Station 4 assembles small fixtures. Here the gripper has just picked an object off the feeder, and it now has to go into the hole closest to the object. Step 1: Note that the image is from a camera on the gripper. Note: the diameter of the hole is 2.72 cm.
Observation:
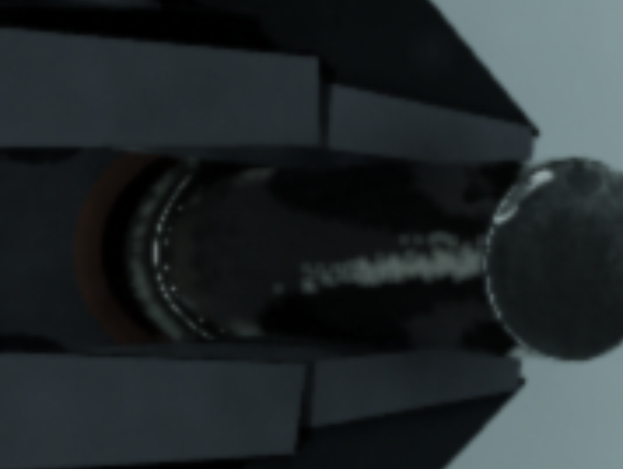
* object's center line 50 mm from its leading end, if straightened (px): [485, 256]
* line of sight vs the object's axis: 24.2 degrees
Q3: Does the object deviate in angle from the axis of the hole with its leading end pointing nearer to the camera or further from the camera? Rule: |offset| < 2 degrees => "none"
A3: none
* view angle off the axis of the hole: 23.2 degrees
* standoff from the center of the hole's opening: 9.1 mm
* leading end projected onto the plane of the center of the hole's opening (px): [210, 249]
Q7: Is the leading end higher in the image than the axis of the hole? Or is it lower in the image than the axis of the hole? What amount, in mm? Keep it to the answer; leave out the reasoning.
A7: lower, 0.4 mm
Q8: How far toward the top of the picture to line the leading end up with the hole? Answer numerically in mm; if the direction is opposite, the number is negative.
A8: 0.4
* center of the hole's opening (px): [229, 247]
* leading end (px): [245, 250]
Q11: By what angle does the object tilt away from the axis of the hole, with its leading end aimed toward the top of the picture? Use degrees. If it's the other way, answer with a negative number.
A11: 0.1
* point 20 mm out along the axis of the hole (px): [310, 248]
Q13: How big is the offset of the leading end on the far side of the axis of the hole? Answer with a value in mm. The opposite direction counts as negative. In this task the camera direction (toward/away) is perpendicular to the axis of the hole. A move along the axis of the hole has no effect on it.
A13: -2.2
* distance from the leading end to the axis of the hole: 2.2 mm
